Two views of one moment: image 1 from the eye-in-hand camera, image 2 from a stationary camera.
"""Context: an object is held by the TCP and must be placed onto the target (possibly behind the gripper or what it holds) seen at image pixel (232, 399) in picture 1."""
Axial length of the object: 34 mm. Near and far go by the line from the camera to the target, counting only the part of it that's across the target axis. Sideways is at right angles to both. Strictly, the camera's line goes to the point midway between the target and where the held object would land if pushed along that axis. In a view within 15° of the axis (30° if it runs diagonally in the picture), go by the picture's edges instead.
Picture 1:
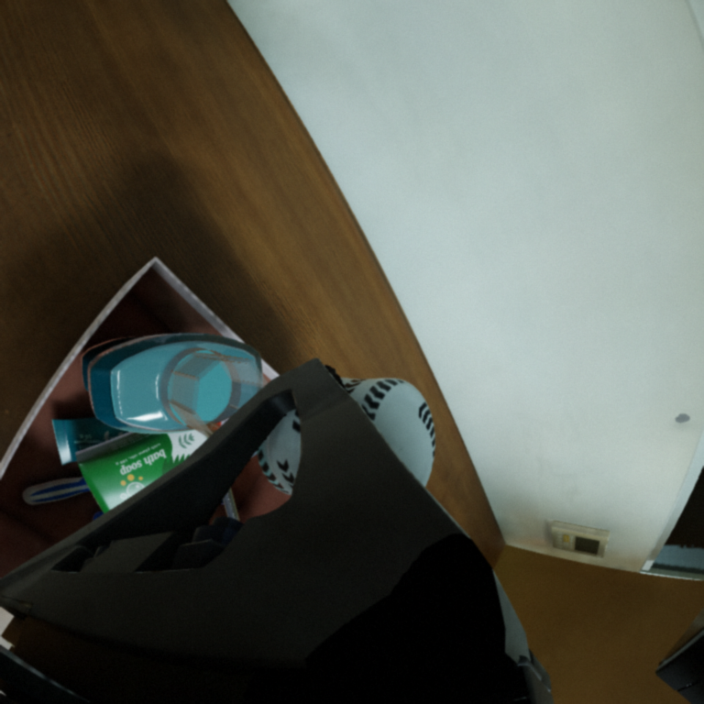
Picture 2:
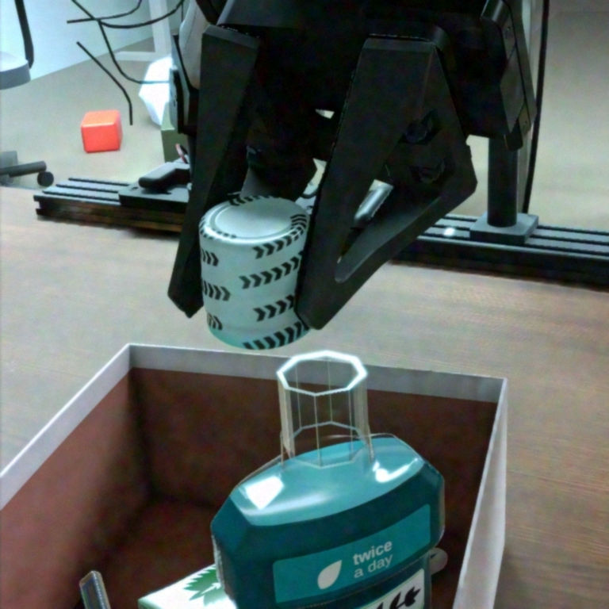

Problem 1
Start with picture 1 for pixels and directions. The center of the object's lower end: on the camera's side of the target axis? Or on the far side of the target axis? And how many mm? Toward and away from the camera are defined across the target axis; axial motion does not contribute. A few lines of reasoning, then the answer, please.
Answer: Picture 1: leading end at [303, 438], target at [232, 399]
Picture 2: leading end at [262, 320], target at [321, 373]
Let g be the gap along the axis, d the offset away from picture 1's camera, and s the offset downward in picture 1
s ≈ 4.3 mm
In picture 1 it looks 21.8 mm out along the axis: 0.46 g + 0.89 d - 0.04 s = 21.8
In picture 2 it looks 16.5 mm out along the axis: 0.87 g + 0.49 s = 16.5
Solving: g = 16.5 mm, d = 16.1 mm
So: far side, 16.1 mm
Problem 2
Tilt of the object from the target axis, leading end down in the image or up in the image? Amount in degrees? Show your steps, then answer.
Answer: Leading end at [303, 438]
30 mm back along its center line: [387, 447]
If it were straight, that would be at [385, 464]
The difference has a component of 16.7 px up in the image
At about 4.46 px/mm, that's 16.7 / 4.46 = 3.7 mm
Its rear end leans asin(3.7 / 30) = 7° that way, so its leading end points down in the image
So: down, 7°
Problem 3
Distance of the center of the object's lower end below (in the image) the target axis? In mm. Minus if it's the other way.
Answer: 4.3
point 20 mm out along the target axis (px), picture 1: [267, 410]
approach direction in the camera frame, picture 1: [-0.70, -0.03, 0.71]
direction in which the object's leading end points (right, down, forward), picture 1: [-0.72, 0.10, 0.69]
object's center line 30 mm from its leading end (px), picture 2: [255, 230]
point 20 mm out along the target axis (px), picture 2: [317, 312]
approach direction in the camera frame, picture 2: [0.06, 0.90, 0.42]
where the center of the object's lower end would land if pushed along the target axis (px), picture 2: [266, 369]
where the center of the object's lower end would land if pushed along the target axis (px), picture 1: [271, 427]
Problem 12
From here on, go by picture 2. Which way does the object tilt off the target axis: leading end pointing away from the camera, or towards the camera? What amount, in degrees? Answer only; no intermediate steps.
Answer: away, 7°
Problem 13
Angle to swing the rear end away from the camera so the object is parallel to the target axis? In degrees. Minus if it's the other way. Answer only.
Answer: 7
